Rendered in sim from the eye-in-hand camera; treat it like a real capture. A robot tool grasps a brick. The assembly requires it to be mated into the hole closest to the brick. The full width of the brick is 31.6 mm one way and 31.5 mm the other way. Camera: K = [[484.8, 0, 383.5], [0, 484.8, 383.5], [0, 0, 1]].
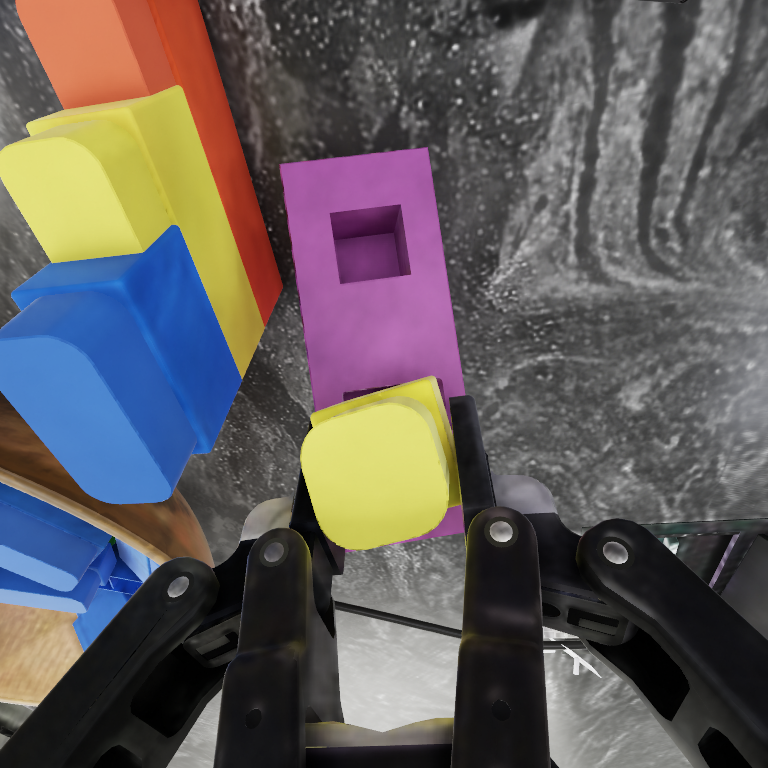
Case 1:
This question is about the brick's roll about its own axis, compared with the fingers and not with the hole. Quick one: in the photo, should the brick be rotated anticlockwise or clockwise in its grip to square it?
It should be rotated clockwise in its grip.
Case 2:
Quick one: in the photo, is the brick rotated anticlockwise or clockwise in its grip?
It's rotated anticlockwise in its grip.
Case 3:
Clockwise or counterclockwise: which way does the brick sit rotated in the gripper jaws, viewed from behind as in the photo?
Counterclockwise
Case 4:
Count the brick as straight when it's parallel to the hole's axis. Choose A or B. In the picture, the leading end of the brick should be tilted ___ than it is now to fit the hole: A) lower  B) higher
A
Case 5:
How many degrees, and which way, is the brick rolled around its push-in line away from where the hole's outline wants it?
8° counterclockwise.
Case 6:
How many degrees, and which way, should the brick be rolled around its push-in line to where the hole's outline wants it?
8° clockwise.
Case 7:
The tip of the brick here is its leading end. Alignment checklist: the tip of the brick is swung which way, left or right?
right
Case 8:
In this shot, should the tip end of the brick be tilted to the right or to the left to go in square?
It should be tilted to the left.
